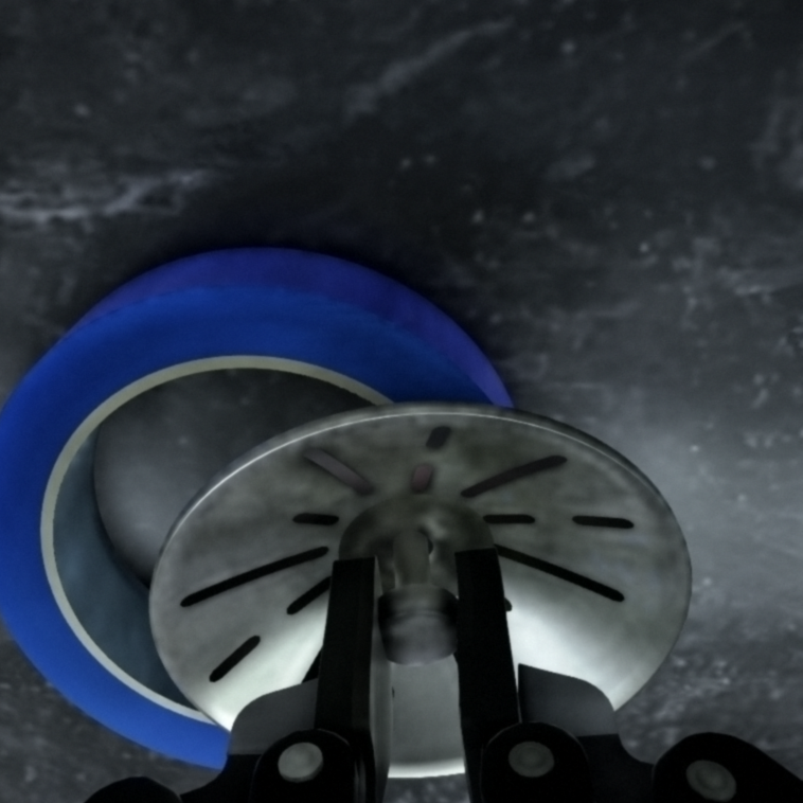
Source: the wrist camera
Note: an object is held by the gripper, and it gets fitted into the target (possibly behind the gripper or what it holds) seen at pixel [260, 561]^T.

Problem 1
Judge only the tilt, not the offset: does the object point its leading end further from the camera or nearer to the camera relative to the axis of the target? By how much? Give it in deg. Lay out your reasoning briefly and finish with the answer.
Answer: If it were straight, the object would be seen about 32° from end-on
It's seen about 45° from end-on
Its back end leans 45 - 32 = 13° further from the camera, so its leading end points nearer to the camera
Answer: nearer, 13°

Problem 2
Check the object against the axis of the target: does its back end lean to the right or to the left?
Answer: right

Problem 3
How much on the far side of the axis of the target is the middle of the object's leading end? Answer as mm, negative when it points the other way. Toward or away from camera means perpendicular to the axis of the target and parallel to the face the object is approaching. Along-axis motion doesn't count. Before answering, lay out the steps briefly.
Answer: Leading end at [416, 545], target at [260, 561]
Gap along the axis ≈ 6.3 mm
Pushed straight in, it lands at [416, 527]
Its miss has a component of 53.4 px nearer to the camera
Scale that way ≈ 4.7 px/mm
Offset = 53.4 / 4.7 = 11.4 mm
Answer: -11.4

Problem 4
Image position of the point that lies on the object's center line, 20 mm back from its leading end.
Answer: [424, 637]

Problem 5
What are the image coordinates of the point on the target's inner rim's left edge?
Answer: [50, 535]

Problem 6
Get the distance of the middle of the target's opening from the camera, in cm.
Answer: 17.0 cm

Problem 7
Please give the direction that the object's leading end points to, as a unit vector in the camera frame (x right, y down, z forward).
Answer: [-0.04, -0.58, 0.81]

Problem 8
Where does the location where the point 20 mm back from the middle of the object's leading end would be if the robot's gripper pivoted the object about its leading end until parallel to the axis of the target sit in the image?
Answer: [417, 615]

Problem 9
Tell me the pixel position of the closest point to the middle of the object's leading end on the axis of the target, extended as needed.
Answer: [255, 580]

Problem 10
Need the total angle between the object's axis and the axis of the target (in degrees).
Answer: 13°
